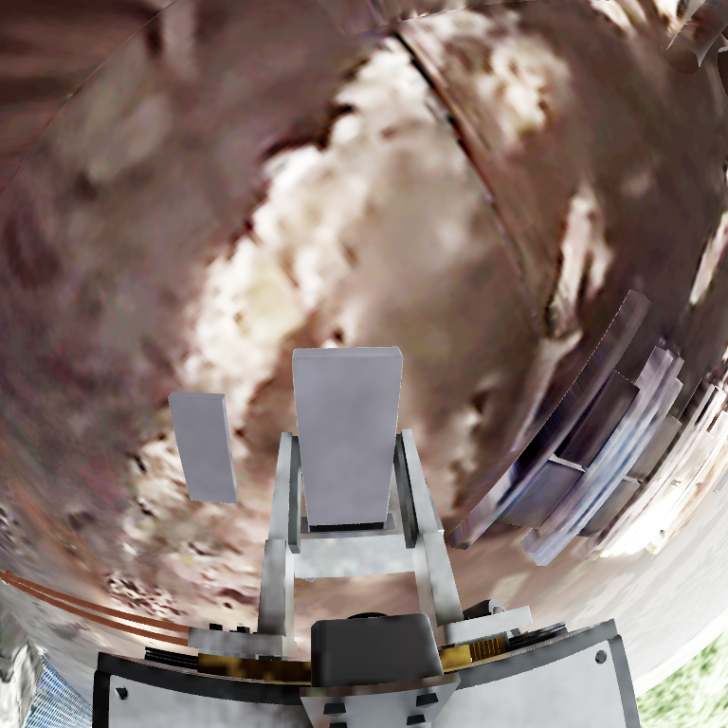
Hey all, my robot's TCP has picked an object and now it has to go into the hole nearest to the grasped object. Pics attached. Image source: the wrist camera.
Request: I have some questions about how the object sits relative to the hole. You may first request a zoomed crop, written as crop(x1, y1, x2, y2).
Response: crop(160, 340, 420, 600)
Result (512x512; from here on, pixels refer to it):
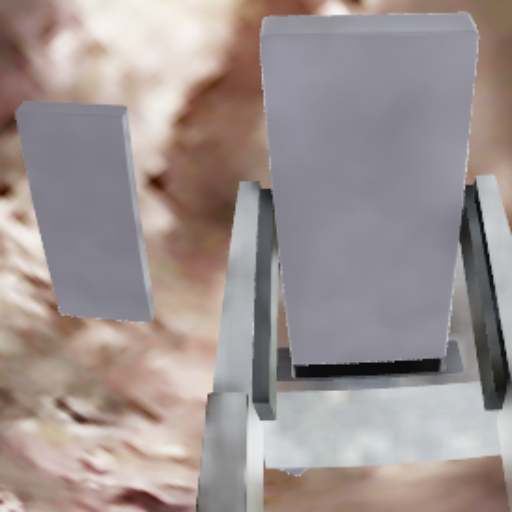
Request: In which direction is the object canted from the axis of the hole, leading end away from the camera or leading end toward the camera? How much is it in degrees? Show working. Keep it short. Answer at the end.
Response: If it were straight, the object would be seen about 44° from end-on
It's seen about 38° from end-on
Its tail end leans 44 - 38 = 6° toward the camera, so its leading end points away from the camera
Answer: away, 6 degrees
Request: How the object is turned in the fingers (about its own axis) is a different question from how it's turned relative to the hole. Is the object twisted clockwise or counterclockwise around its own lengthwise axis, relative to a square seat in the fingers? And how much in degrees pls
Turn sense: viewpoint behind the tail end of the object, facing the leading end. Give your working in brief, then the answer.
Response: Across its leading end, its midline runs from [292, 352] to [443, 345]
Square in the fingers, that would run from [292, 351] to [443, 345]
So it's rolled about 1° counterclockwise
Answer: counterclockwise, 1 degree
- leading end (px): [368, 349]
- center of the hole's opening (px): [368, 361]
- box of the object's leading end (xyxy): [292, 331, 446, 366]
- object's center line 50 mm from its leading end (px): [368, 199]
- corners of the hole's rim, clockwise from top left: [292, 350], [441, 344], [446, 370], [291, 378]
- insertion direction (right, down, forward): [-0.02, 0.93, 0.38]
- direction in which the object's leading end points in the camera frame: [-0.03, 0.88, 0.47]
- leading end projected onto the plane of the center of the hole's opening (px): [368, 360]
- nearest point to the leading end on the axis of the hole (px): [368, 351]
